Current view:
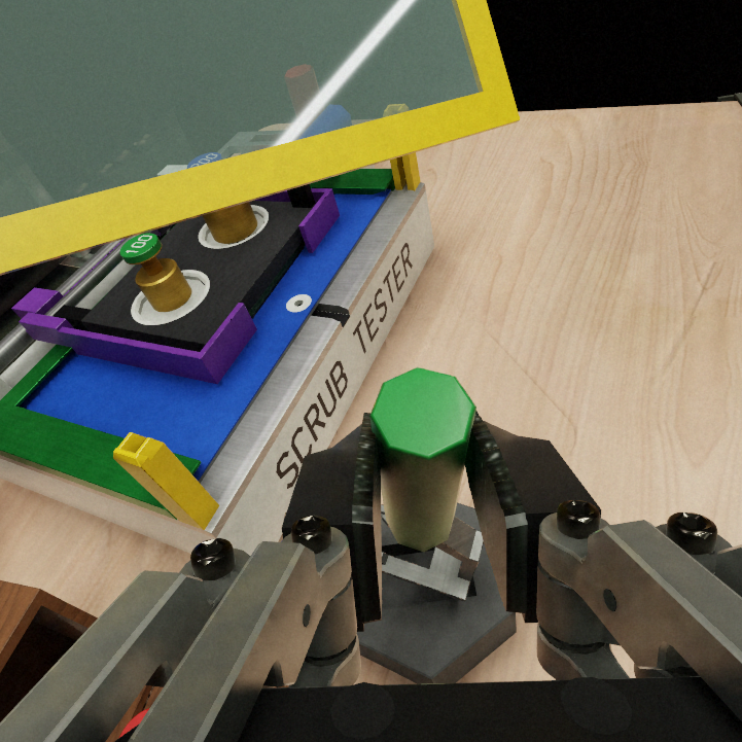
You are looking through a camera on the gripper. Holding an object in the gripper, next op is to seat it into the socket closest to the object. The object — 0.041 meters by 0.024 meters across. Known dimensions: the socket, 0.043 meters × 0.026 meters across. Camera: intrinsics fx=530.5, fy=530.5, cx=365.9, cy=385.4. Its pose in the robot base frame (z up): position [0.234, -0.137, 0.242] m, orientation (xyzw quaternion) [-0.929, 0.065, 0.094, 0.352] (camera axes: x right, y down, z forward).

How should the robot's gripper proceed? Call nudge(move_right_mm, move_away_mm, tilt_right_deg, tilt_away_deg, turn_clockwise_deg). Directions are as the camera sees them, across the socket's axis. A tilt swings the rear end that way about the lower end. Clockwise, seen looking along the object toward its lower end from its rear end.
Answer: nudge(-3.3, 1.1, -5, 12, -24)
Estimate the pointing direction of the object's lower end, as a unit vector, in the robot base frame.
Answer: [-0.13, 0.18, -0.97]
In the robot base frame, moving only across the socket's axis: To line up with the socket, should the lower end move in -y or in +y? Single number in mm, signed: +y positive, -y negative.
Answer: 0.4
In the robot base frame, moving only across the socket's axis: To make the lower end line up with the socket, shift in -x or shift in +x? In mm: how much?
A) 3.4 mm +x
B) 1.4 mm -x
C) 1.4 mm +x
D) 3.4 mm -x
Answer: D
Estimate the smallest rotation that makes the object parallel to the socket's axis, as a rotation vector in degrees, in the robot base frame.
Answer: [-10, -8, 0]
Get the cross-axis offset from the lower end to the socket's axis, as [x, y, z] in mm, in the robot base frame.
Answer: [-3.4, 0.4, 0.0]
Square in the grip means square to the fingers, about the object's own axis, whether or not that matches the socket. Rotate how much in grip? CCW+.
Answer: +21.3°
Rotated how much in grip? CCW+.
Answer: -21.3°
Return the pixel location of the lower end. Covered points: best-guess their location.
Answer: (420, 552)
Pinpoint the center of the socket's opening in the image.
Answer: (418, 570)
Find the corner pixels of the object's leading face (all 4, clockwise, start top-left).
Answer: (380, 507), (480, 539), (465, 602), (360, 565)
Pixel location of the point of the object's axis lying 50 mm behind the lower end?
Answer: (421, 511)
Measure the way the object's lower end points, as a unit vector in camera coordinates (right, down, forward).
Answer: [0.08, 0.52, 0.85]
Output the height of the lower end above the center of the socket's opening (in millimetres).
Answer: 18.0 mm
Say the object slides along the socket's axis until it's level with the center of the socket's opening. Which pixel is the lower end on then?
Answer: (426, 570)
